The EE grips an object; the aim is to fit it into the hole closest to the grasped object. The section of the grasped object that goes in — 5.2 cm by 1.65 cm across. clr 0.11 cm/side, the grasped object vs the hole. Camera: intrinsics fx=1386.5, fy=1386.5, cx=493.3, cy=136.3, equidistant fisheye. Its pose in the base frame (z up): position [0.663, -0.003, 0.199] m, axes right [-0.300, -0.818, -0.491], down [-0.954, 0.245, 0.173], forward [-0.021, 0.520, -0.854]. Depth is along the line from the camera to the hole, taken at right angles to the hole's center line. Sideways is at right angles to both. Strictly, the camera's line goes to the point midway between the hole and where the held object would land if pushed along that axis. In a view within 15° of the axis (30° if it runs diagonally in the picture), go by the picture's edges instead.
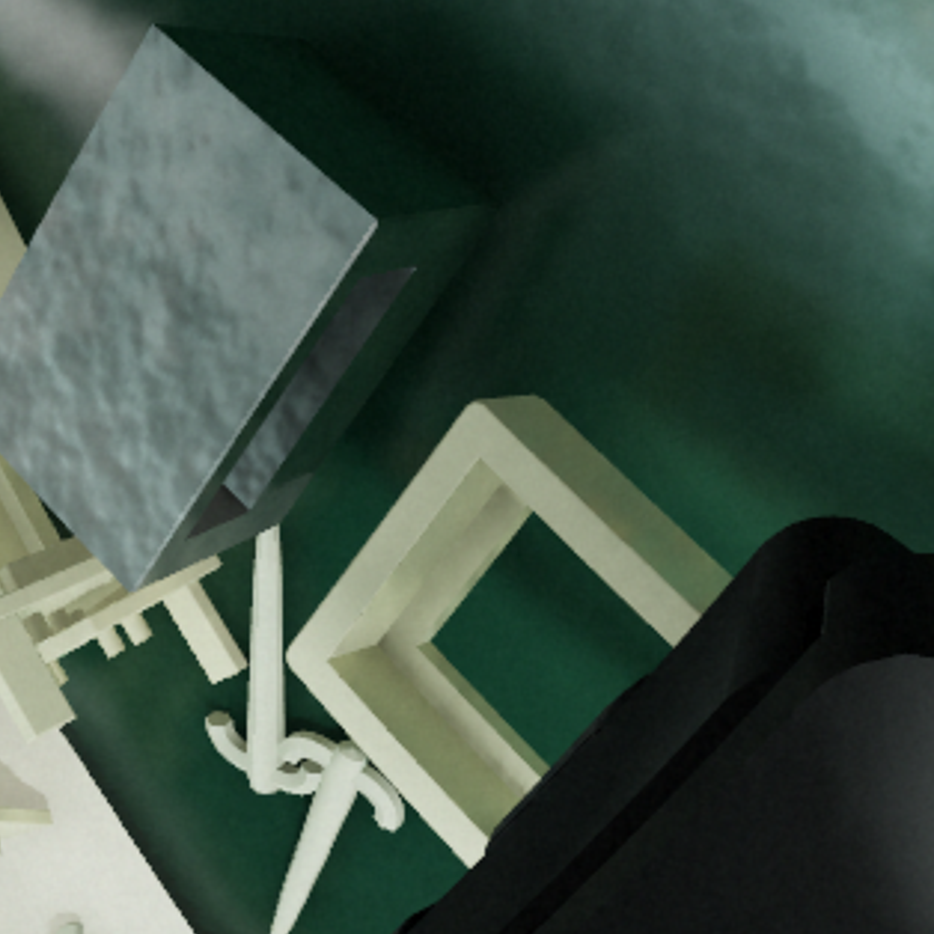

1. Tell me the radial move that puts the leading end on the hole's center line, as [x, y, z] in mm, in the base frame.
[-2.6, 3.3, -8.9]

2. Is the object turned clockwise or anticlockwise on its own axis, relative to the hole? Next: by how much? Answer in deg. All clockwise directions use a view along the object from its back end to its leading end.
Clockwise, 1.3 degrees

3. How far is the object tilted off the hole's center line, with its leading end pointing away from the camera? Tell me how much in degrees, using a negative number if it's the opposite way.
9.7

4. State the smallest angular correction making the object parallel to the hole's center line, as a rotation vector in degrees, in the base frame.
[6, -8, -3]

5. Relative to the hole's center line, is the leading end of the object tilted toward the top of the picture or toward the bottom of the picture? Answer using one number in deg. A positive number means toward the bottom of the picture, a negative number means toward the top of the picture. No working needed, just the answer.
-4.5

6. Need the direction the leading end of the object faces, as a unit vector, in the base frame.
[0.74, 0.65, -0.18]

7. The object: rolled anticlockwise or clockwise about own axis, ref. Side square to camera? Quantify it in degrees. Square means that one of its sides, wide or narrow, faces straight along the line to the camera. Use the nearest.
Anticlockwise, 29.5 degrees

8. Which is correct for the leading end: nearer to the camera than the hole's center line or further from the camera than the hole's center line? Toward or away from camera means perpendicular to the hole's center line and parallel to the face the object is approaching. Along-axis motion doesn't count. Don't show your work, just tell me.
Nearer

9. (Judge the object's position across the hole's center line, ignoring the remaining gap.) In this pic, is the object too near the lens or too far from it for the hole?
Too near
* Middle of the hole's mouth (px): [298, 406]
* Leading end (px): [404, 527]
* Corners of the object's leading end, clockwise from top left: [473, 395], [533, 389], [347, 636], [280, 655]
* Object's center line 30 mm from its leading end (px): [547, 676]
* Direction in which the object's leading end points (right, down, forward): [-0.67, -0.58, 0.47]
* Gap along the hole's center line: 26.7 mm
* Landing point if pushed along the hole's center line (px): [273, 405]
